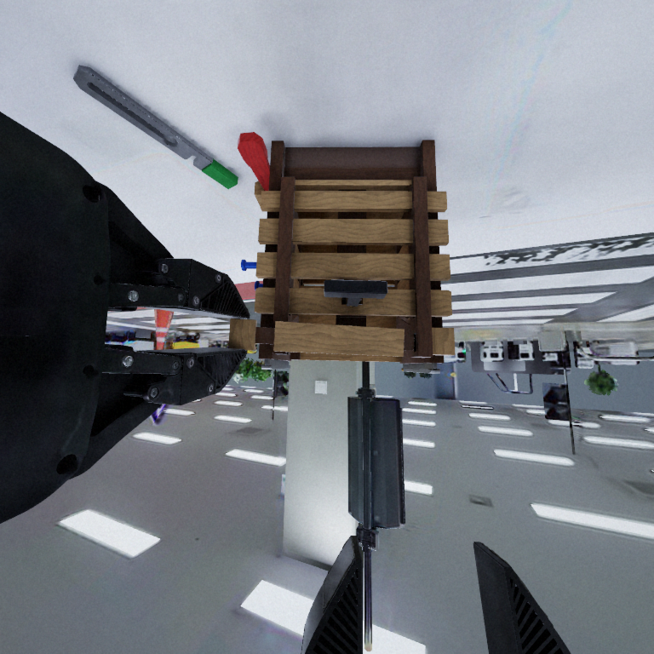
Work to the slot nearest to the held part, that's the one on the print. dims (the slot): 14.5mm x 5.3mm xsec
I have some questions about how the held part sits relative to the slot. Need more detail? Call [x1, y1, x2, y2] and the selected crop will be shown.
[340, 290, 440, 390]
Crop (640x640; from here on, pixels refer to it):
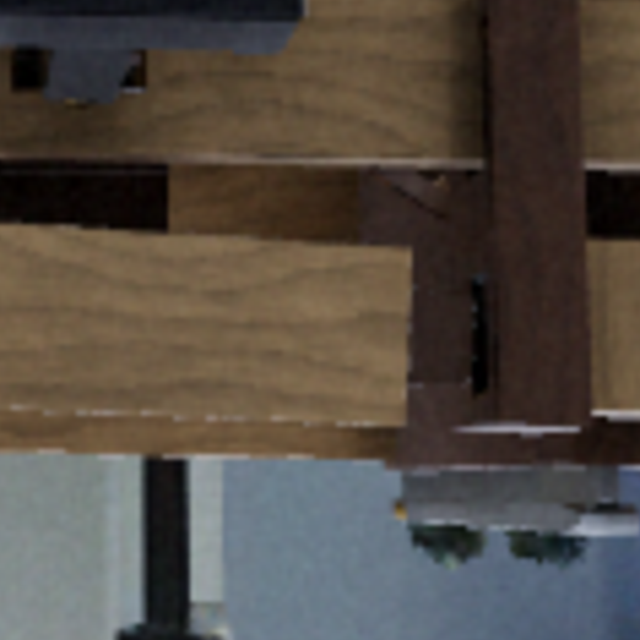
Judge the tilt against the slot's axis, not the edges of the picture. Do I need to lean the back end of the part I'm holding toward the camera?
No.
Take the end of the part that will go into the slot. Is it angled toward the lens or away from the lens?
Away from the lens
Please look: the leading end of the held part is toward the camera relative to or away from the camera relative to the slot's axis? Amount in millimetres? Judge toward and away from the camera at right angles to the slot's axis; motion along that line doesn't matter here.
Can't tell exactly from this view: somewhere between 5 mm toward and 5 mm away. I'd look again from closer, or from another side.
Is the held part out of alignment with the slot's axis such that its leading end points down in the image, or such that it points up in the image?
down
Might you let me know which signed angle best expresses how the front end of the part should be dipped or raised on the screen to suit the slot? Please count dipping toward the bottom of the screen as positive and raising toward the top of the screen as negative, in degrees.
-2°
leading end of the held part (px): (467, 339)
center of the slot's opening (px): (478, 335)
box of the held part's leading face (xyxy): [457, 295, 478, 385]
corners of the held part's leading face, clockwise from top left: (461, 295), (478, 295), (474, 385), (457, 383)
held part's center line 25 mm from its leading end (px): (283, 330)
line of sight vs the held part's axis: 62°
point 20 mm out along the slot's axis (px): (322, 332)
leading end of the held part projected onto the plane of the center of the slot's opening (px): (484, 340)
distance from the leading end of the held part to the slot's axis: 3 mm
